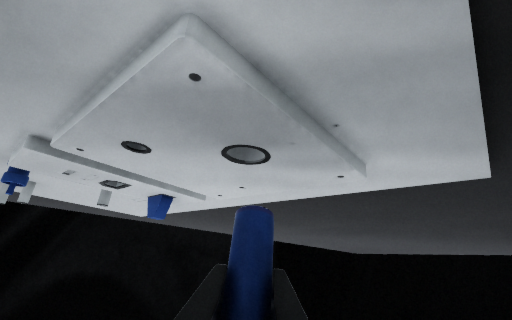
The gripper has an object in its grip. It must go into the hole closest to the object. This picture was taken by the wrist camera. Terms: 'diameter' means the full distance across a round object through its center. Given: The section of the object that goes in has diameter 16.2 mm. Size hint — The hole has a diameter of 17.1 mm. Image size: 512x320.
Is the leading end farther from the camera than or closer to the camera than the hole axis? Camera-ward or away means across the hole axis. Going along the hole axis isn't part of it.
Farther
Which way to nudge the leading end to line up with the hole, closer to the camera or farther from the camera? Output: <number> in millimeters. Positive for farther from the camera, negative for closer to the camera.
-2.8
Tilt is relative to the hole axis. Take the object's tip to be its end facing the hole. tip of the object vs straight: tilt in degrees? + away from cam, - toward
+19°
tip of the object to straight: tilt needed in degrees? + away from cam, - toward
-19°
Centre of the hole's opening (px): (246, 155)
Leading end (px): (254, 214)
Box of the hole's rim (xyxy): [226, 147, 265, 162]
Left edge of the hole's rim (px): (226, 153)
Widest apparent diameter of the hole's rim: 39 px
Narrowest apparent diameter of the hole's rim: 15 px
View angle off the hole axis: 67 degrees
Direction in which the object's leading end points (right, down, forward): [0.08, -0.75, 0.66]
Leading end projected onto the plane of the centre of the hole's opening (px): (259, 159)
